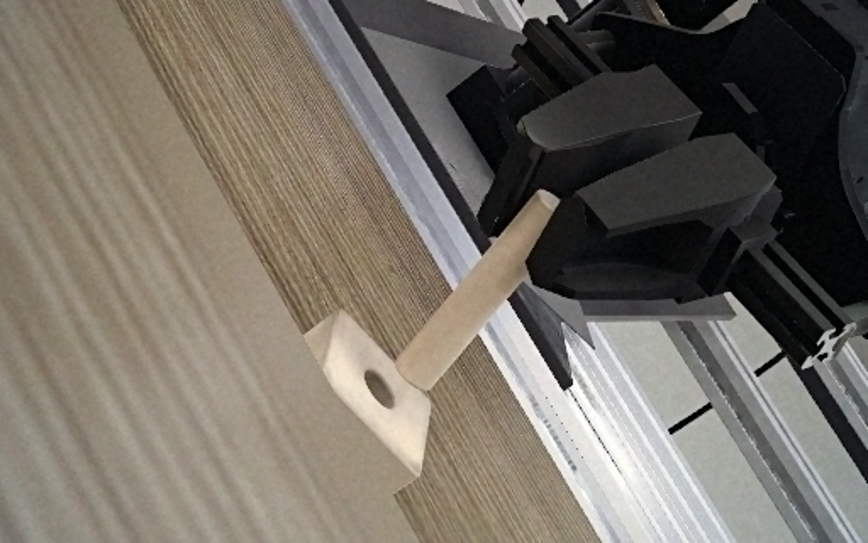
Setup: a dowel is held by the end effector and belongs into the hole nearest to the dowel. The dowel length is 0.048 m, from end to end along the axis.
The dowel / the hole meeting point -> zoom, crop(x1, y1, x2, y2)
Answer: crop(310, 230, 590, 510)
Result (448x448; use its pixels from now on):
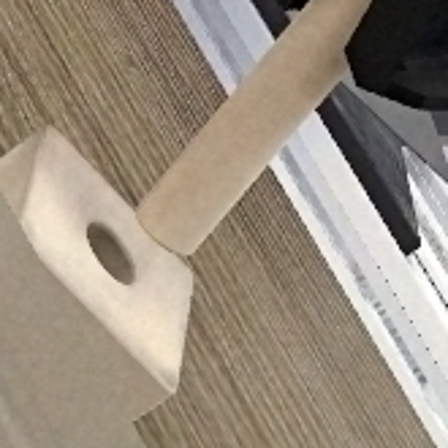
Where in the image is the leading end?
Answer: [162, 232]
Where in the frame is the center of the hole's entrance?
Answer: [112, 252]
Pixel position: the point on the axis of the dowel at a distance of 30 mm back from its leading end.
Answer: [306, 61]
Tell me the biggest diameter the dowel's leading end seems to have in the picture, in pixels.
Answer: 72 px
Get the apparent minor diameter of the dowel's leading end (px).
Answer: 26 px
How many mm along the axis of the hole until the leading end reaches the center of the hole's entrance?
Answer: 8.1 mm
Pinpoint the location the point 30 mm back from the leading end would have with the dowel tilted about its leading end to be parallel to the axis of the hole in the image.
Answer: [342, 102]
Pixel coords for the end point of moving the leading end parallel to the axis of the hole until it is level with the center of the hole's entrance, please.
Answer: [116, 265]
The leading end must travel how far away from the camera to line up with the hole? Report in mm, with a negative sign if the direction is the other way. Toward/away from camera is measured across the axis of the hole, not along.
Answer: 1.6
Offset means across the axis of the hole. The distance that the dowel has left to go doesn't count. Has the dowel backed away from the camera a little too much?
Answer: No
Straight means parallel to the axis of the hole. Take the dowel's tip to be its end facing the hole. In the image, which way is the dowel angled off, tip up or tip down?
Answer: Tip down
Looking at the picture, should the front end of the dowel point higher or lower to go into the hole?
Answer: higher
